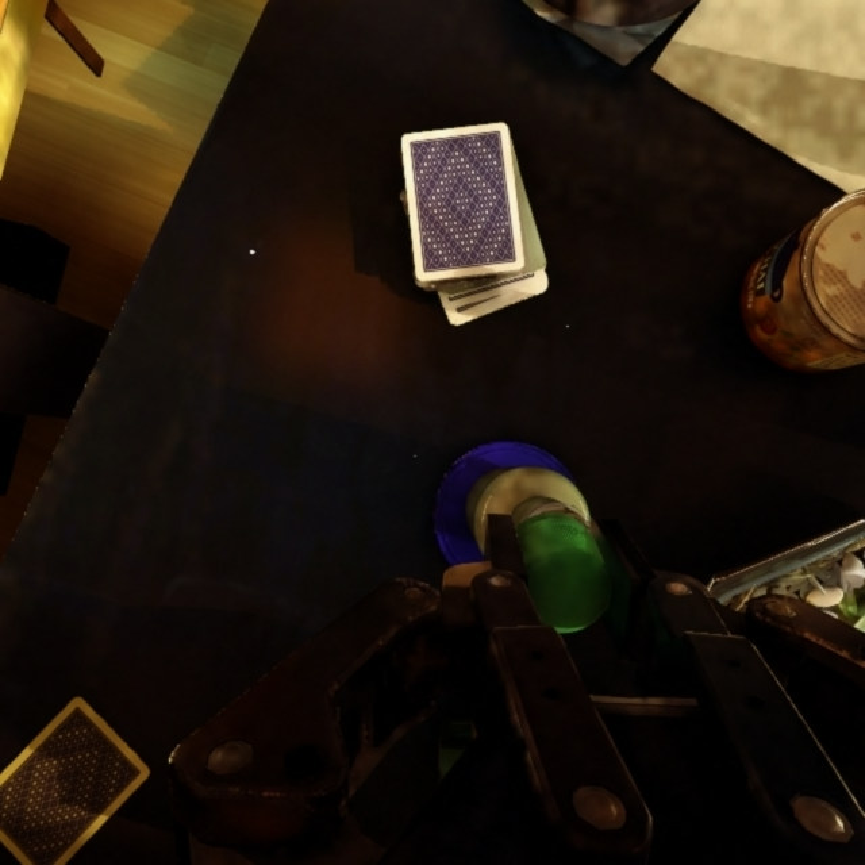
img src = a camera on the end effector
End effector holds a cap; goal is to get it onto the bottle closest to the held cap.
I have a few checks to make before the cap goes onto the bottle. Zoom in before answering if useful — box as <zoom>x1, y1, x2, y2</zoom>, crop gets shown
<zoom>440, 420, 640, 620</zoom>
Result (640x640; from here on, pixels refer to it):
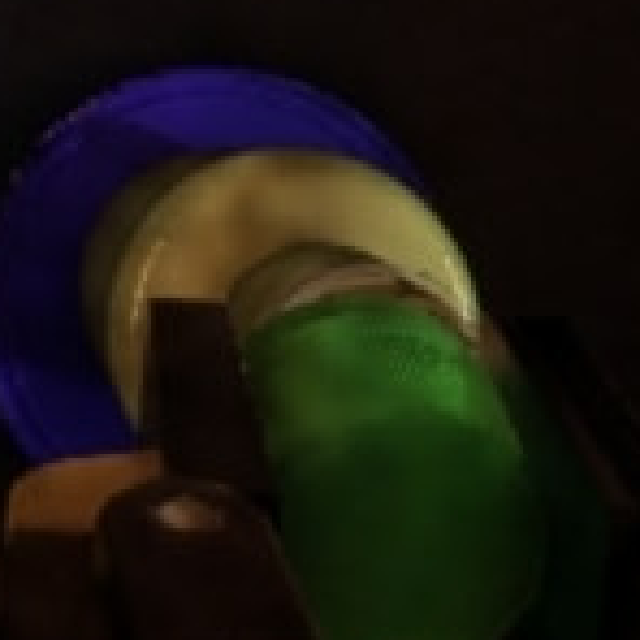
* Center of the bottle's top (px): x=408, y=402
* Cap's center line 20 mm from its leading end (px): x=390, y=547
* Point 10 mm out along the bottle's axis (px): x=433, y=417
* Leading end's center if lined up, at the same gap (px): x=426, y=413
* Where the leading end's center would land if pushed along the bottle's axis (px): x=333, y=408
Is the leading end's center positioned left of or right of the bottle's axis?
Left
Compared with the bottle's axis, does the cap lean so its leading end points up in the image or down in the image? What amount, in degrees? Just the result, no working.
Up, 22°
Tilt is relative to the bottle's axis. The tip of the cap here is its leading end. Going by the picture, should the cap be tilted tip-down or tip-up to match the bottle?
tip-down
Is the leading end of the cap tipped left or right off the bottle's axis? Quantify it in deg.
Right, 1°
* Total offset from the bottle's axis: 7.0 mm
